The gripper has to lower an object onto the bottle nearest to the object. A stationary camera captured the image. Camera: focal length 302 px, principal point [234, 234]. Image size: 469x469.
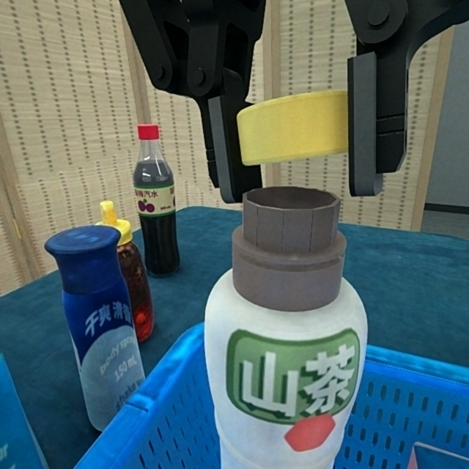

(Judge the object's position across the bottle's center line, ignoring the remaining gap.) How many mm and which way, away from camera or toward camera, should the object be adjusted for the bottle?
5.3 mm toward the camera.

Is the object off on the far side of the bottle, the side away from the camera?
Yes

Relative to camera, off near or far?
Far

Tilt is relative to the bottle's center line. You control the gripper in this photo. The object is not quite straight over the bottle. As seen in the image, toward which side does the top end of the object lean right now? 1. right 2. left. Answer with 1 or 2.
2

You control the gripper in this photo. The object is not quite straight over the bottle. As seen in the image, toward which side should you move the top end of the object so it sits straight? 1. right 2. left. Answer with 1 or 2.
1

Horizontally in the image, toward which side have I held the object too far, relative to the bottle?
The right.

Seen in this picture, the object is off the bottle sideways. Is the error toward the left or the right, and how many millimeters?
Toward the right, 2.2 mm

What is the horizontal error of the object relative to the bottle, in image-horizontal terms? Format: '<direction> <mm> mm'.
right 2.2 mm

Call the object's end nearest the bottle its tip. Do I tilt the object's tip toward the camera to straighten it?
No.
